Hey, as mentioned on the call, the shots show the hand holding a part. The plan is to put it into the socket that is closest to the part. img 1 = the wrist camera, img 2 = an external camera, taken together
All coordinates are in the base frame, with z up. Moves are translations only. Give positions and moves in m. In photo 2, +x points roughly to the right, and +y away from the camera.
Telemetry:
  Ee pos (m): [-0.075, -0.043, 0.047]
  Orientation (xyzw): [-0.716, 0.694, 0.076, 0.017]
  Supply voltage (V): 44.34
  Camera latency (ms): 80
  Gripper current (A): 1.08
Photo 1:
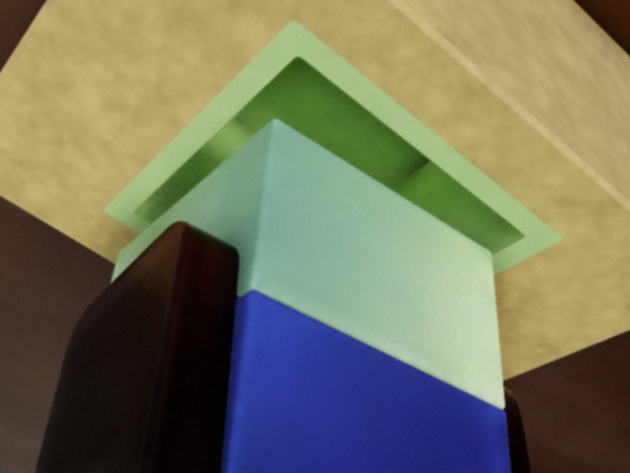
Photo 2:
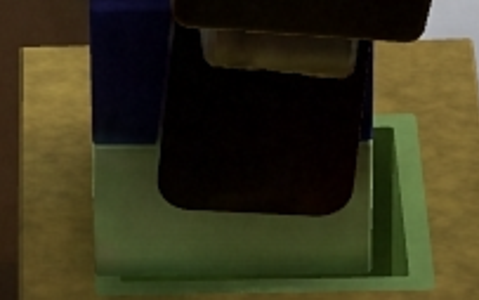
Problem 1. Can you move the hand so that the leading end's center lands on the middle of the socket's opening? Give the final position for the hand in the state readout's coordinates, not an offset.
[-0.072, -0.043, 0.045]
